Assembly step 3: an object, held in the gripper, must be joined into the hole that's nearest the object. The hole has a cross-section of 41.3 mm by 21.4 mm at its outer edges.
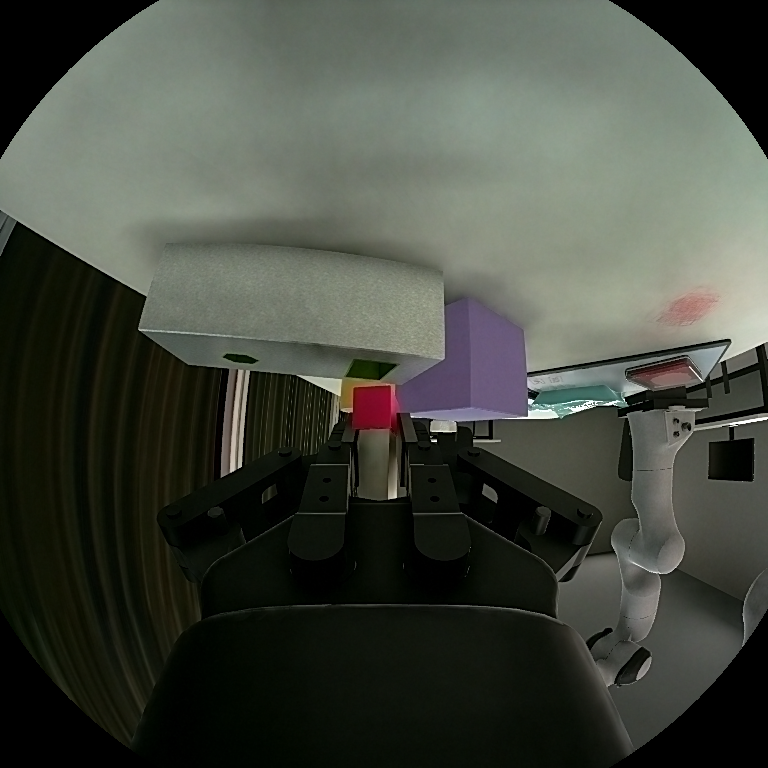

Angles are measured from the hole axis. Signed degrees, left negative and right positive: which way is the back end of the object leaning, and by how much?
+3°
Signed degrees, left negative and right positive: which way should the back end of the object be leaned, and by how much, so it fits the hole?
-3°
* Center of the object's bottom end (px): (378,397)
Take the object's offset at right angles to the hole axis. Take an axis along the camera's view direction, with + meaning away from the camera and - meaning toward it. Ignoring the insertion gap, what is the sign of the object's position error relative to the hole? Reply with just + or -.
-
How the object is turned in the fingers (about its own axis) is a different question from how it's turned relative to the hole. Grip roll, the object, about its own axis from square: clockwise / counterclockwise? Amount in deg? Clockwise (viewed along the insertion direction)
Counterclockwise, 10 degrees
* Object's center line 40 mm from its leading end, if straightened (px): (374,476)
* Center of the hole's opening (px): (368,371)
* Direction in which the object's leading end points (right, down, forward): [-0.01, -0.94, 0.33]
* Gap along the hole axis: 16.3 mm
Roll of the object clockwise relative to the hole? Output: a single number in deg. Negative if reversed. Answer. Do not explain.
-23
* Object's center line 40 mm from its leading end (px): (378,477)
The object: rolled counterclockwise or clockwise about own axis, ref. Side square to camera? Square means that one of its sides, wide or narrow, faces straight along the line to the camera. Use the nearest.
Counterclockwise
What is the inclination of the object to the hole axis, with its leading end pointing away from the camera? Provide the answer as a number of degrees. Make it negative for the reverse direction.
9
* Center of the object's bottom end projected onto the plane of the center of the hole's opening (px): (380,366)
